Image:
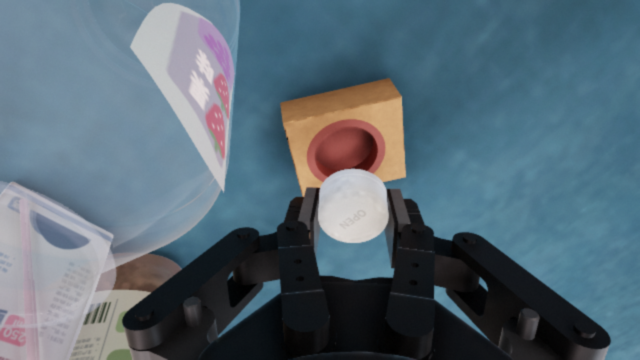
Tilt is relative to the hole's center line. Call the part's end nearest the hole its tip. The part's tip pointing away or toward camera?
away
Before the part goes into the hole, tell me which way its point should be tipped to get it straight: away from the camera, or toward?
Toward
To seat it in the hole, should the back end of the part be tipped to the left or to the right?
right
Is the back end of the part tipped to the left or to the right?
left
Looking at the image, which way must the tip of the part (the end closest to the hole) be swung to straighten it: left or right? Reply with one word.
left
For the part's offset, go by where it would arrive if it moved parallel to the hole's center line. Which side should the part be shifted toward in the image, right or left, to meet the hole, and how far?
Right, 3.5 mm
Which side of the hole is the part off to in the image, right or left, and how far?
Left, 3.5 mm
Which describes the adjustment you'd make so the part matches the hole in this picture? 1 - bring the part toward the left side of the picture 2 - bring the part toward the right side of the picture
2
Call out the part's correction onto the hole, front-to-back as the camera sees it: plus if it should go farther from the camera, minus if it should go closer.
-5.4 mm
